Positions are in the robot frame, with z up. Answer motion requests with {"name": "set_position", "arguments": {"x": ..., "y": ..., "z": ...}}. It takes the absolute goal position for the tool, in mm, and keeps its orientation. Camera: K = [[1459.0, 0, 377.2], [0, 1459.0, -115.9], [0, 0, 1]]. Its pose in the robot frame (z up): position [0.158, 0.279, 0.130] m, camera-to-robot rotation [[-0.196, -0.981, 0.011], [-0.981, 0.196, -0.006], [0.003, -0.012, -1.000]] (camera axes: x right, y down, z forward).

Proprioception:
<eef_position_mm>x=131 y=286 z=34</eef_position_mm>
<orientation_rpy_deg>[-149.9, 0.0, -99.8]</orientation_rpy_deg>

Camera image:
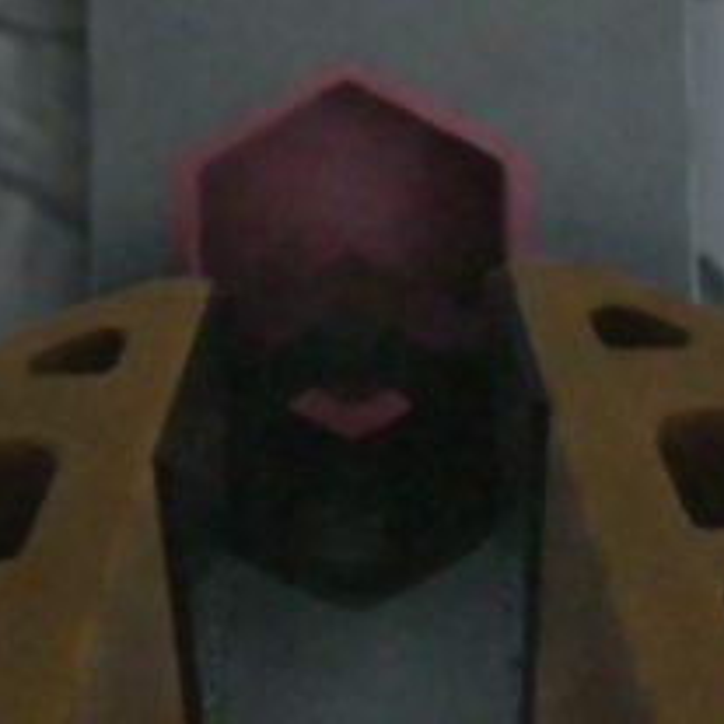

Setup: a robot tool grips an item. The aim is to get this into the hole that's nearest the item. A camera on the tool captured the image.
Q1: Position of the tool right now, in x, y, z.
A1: x=131 y=286 z=34
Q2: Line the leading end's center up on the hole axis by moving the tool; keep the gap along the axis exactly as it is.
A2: {"name": "set_position", "arguments": {"x": 139, "y": 285, "z": 34}}
